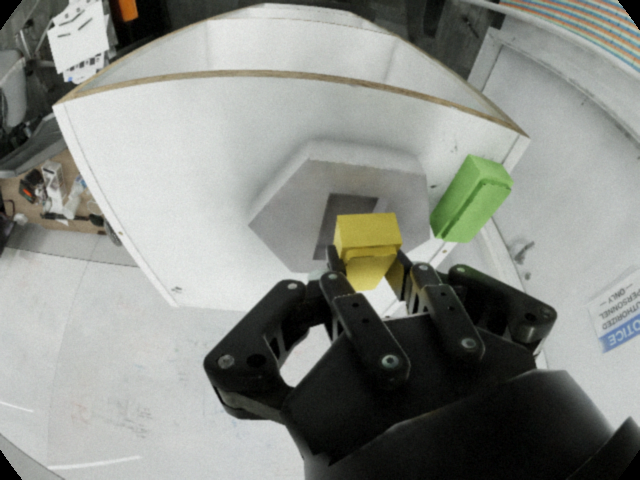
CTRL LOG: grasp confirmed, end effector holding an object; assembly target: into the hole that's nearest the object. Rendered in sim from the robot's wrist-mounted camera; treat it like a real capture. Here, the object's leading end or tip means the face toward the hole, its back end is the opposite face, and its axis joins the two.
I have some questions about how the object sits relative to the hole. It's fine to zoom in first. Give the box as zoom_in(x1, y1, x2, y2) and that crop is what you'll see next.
zoom_in(290, 130, 480, 320)
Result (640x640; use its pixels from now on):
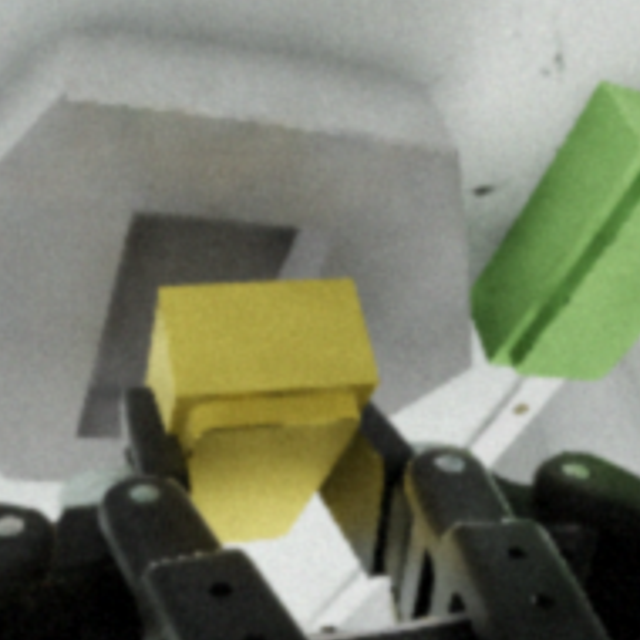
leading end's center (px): x=229, y=377
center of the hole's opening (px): x=191, y=347
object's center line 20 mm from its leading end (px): x=245, y=475
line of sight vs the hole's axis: 52.0 degrees
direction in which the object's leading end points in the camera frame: [-0.09, -0.88, 0.48]
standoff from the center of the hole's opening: 8 mm
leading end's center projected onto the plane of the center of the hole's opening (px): x=223, y=342
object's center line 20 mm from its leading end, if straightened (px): x=242, y=468

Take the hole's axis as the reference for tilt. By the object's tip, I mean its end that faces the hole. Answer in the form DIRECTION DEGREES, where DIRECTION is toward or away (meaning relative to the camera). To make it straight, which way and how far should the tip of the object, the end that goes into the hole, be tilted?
away 8.8

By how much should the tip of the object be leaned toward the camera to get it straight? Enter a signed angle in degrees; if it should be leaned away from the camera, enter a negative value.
-8.8°

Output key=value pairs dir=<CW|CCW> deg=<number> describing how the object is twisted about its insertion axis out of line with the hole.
dir=CCW deg=8.3

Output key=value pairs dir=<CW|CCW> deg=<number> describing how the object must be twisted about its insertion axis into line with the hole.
dir=CW deg=8.3

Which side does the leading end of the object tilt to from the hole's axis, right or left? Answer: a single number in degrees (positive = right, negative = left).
-1.3

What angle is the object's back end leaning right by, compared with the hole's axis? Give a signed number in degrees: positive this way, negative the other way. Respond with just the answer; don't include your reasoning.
1.3
